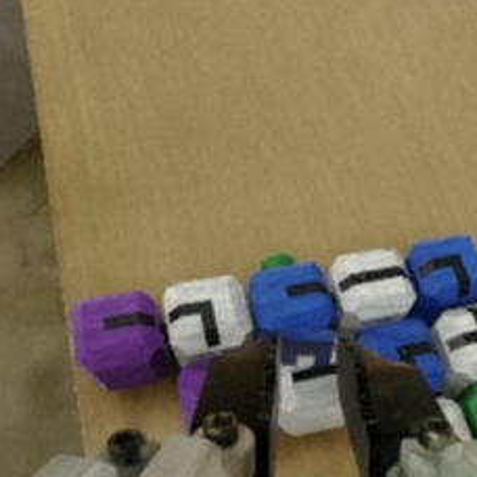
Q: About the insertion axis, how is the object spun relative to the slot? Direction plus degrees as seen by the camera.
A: CW 14°
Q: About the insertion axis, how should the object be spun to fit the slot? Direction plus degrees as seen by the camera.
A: CCW 14°
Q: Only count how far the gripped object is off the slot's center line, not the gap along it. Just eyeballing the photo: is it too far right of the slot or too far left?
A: It's too far left.
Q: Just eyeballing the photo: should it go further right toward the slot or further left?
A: It should go further right.
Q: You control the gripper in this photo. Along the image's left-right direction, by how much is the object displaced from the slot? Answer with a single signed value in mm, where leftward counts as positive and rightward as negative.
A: +4.5 mm
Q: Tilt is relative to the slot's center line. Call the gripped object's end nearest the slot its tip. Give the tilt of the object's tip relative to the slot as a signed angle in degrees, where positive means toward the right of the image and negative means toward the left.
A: +3°
